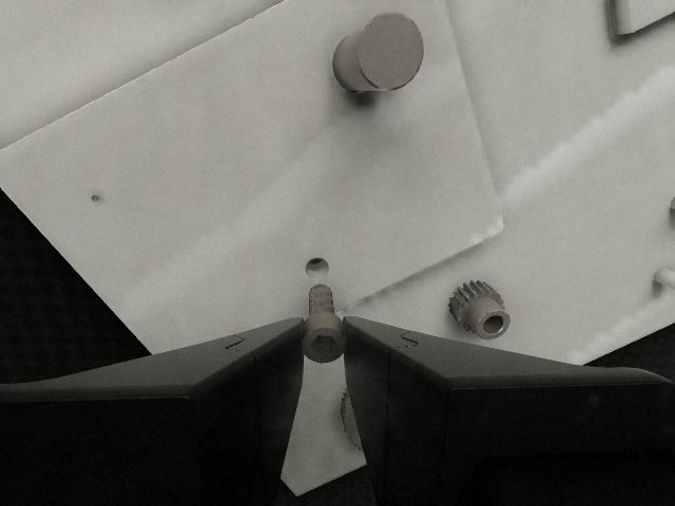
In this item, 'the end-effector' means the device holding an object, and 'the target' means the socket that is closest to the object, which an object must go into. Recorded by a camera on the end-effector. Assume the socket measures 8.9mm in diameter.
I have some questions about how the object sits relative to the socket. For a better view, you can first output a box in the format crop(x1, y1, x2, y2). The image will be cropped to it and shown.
crop(230, 220, 370, 360)
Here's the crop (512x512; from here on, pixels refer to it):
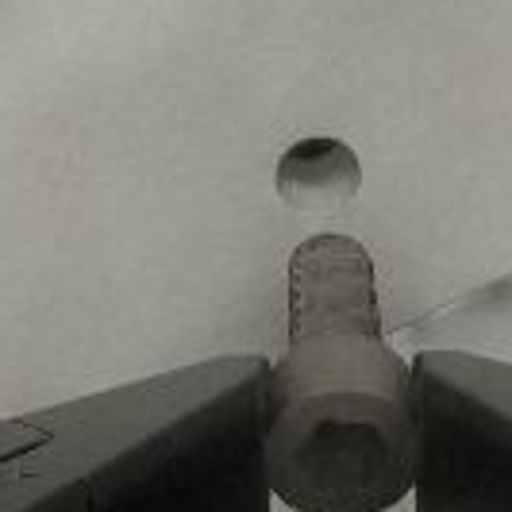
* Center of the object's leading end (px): [330, 269]
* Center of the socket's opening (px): [318, 177]
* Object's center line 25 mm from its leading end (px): [341, 430]
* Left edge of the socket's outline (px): [277, 186]
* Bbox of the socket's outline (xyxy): [276, 138, 360, 214]
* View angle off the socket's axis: 27°
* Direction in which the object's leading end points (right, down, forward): [-0.08, -0.41, 0.91]
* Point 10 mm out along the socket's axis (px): [328, 220]
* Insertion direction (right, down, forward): [-0.15, -0.40, 0.90]

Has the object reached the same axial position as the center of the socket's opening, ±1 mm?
No
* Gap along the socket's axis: 16.6 mm
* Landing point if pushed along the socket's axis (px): [313, 192]

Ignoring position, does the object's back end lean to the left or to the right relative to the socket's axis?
Left

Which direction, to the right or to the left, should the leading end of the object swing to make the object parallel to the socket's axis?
Left

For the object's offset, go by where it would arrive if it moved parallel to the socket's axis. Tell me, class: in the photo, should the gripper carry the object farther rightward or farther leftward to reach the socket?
It should carry it farther rightward.

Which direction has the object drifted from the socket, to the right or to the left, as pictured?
It has drifted to the left.
